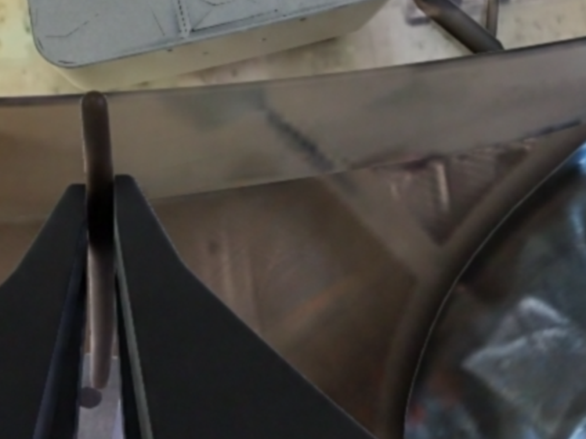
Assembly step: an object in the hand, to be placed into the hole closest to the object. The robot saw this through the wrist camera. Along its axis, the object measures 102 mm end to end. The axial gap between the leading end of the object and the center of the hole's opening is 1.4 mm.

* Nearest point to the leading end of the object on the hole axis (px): [87, 395]
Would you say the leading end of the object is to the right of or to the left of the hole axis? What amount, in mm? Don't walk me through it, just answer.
Right, 4 mm
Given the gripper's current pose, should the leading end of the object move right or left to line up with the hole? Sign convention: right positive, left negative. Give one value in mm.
-4
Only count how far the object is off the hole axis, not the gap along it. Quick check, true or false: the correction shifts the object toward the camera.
True
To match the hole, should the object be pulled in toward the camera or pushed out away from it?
Pulled in
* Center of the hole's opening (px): [88, 397]
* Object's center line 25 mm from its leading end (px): [99, 341]
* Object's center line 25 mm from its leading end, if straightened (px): [92, 340]
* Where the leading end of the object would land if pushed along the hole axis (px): [100, 387]
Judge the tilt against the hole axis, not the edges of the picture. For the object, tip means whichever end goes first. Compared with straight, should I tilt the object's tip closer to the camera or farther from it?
Closer to the camera.
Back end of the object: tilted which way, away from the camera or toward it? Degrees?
Toward the camera, 2°
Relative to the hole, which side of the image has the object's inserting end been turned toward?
Left
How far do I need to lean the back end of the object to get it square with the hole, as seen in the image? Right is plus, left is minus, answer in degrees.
-3°
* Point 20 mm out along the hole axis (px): [81, 363]
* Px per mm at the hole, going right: 3.8
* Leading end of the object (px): [100, 384]
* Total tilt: 4 deg
